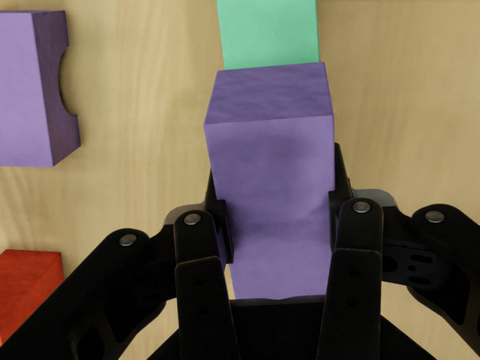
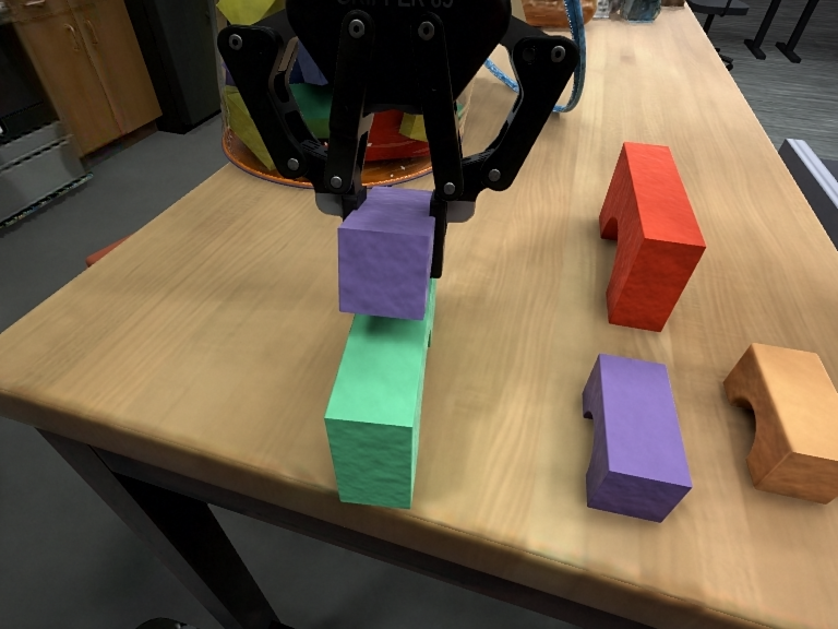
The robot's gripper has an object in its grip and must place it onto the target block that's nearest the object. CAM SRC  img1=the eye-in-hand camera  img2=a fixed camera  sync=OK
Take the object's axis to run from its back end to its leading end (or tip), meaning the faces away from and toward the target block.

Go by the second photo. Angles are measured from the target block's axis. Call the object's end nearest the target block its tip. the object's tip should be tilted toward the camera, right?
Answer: no

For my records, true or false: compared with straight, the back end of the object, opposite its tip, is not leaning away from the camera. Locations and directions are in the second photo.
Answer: False

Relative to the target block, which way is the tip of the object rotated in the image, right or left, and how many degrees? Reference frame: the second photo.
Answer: Left, 3 degrees
